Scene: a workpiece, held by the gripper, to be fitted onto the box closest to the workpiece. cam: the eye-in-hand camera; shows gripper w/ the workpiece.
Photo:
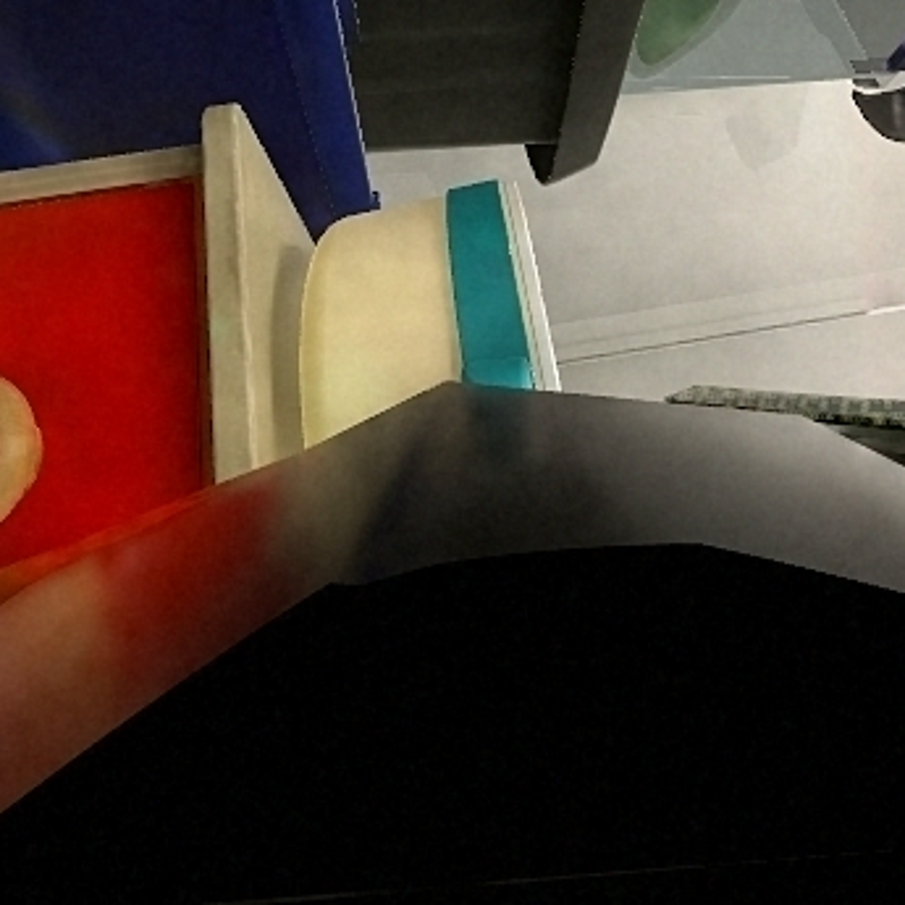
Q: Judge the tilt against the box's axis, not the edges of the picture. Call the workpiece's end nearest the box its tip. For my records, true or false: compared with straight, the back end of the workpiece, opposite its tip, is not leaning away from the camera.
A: True

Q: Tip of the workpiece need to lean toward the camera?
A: Yes
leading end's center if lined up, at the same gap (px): x=354, y=424
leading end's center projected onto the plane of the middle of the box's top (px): x=308, y=426
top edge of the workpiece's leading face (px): x=334, y=237
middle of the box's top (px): x=309, y=431

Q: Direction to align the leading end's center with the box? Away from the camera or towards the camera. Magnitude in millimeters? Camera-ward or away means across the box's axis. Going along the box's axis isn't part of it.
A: Can't tell exactly from this view: probably between 5 mm towards and 17 mm away. I'd look again from closer, or from another side.
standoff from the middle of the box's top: 13 mm
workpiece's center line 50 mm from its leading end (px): x=518, y=393
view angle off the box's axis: 81.4°
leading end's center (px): x=353, y=419

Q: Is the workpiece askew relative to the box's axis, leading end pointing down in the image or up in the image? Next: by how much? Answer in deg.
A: up, 0.5°
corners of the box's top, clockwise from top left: x=233, y=88, x=321, y=254, x=362, y=670, x=278, y=897
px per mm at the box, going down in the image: 3.6
